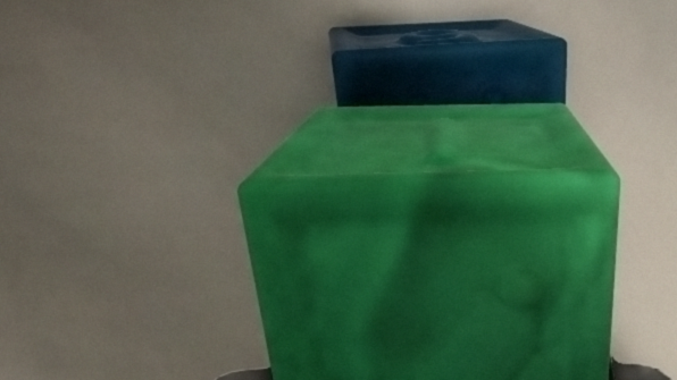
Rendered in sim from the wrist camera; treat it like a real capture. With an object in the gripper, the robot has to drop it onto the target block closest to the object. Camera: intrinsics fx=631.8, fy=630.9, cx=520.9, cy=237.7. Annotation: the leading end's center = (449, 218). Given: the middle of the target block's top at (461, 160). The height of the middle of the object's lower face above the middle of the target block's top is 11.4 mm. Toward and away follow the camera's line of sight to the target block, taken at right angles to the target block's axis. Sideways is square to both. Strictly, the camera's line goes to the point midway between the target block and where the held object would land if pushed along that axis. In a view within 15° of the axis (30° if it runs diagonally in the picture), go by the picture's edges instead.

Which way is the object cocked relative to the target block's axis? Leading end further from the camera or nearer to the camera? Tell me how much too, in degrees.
Further, 6°

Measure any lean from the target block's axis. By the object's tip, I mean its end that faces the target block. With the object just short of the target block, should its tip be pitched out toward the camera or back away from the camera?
Out toward the camera

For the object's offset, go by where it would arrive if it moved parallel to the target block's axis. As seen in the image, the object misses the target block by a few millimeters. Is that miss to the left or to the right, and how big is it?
To the left, 9.5 mm

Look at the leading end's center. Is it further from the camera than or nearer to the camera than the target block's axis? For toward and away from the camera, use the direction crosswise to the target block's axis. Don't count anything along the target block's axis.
Further

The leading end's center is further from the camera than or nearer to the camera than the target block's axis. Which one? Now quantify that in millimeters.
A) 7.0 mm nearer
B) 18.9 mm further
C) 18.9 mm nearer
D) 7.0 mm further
D
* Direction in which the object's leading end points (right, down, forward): [-0.08, -0.40, 0.91]
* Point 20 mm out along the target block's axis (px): (479, 186)
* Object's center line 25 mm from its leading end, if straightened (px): (471, 265)
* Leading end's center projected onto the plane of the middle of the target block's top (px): (440, 201)
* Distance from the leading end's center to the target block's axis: 11.8 mm
